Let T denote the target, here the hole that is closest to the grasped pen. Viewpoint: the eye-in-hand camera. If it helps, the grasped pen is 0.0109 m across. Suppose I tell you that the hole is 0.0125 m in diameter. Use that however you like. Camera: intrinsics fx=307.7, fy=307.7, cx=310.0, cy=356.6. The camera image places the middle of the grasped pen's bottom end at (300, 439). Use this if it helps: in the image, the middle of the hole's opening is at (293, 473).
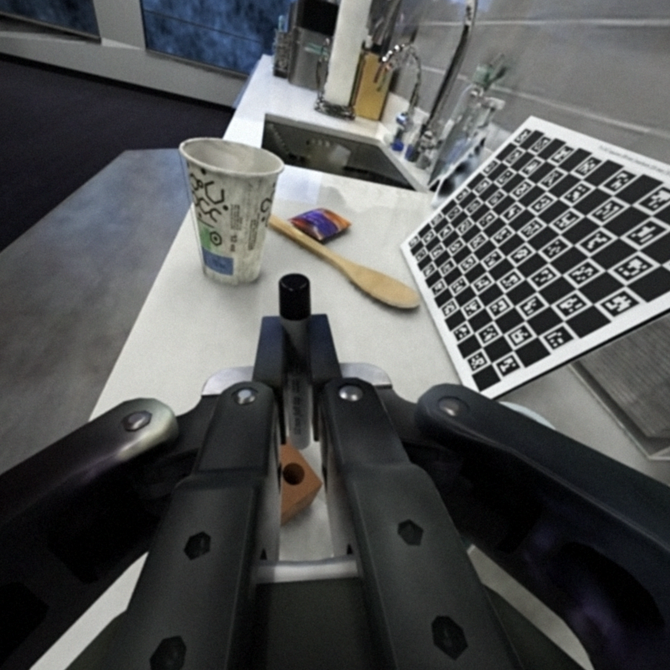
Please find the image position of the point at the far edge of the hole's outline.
(297, 463)

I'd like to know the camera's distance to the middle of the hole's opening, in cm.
18.2 cm

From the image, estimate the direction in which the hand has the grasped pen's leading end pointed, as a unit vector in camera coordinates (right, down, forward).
[-0.01, 0.69, 0.72]

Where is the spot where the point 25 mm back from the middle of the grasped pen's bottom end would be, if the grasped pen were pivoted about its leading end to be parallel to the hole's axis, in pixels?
(310, 410)

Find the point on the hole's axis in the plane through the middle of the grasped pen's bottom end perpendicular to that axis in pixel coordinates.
(304, 446)

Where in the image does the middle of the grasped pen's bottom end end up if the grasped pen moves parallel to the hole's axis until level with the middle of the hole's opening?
(290, 466)

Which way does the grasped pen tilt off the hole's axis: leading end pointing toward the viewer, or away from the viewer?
away

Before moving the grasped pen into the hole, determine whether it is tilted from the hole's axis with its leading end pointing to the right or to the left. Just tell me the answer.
right

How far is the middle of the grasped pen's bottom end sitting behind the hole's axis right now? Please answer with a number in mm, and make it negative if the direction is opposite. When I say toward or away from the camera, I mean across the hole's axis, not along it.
3.0
